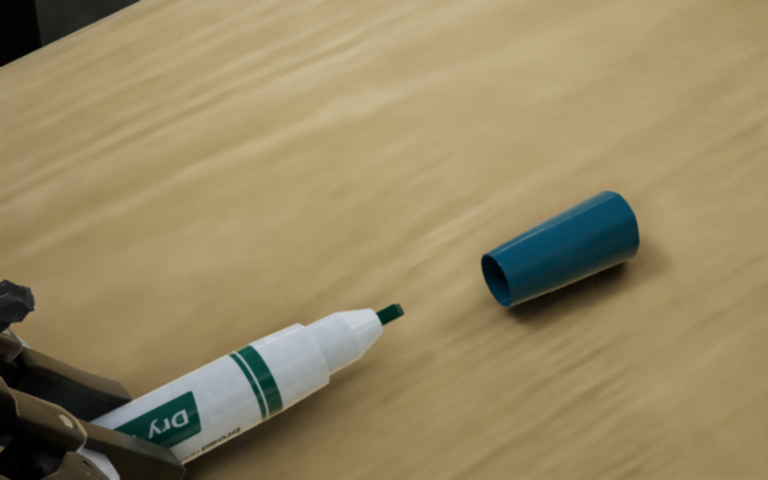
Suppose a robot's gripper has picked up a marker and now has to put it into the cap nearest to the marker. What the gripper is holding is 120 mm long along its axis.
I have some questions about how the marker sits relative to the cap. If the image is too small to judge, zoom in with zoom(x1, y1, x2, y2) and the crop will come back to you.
zoom(300, 170, 570, 440)
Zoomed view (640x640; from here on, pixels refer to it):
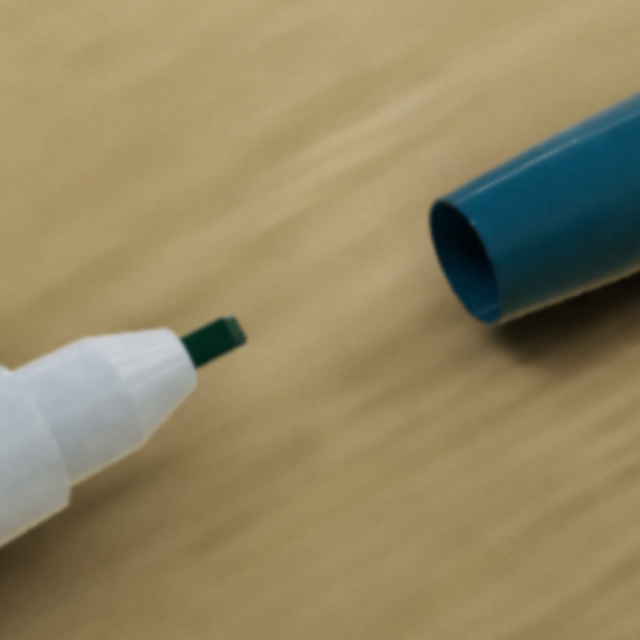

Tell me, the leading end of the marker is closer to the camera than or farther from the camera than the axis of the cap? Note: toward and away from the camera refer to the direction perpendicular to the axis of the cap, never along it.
Closer

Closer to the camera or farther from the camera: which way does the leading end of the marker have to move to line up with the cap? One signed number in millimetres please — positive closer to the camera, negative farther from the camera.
-3

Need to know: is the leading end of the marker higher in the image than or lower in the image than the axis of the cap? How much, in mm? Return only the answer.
3 mm higher

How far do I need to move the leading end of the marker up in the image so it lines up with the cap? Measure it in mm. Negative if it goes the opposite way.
-3

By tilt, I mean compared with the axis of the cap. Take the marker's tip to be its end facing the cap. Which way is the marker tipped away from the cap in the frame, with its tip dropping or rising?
rising

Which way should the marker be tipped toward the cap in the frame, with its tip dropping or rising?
dropping
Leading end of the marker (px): x=244, y=325
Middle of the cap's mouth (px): x=465, y=262
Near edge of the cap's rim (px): x=487, y=252
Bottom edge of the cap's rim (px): x=493, y=321
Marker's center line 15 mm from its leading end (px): x=112, y=393
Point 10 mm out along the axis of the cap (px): x=379, y=301
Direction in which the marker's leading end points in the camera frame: [0.85, -0.43, 0.29]
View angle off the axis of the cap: 69 degrees
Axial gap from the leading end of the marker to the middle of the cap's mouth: 25 mm
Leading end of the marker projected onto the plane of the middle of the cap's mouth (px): x=460, y=226
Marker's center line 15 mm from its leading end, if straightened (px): x=111, y=386
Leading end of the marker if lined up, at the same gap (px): x=250, y=361
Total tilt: 3 degrees
